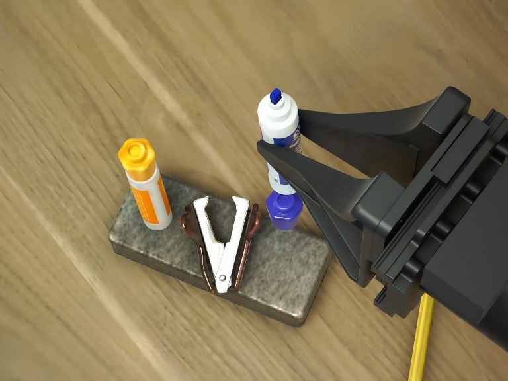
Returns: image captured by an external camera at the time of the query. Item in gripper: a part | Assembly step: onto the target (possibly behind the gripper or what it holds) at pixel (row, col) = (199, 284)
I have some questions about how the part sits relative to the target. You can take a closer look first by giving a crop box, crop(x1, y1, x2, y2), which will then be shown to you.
crop(240, 150, 340, 250)
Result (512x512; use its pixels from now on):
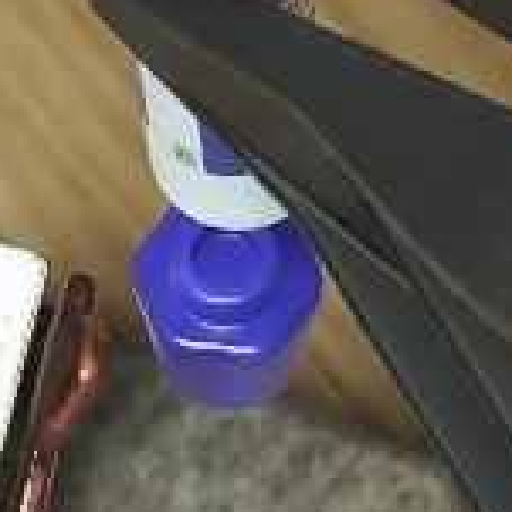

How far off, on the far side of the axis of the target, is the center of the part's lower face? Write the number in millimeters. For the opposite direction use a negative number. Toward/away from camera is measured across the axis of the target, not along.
1.0

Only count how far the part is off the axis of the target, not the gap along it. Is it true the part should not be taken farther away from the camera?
Yes
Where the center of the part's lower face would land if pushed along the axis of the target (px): (246, 244)

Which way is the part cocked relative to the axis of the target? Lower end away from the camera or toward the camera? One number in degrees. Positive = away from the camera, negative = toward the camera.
-1
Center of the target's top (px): (225, 255)
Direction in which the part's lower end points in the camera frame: [0.07, 0.32, 0.95]
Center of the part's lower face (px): (240, 144)
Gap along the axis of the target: 32.0 mm
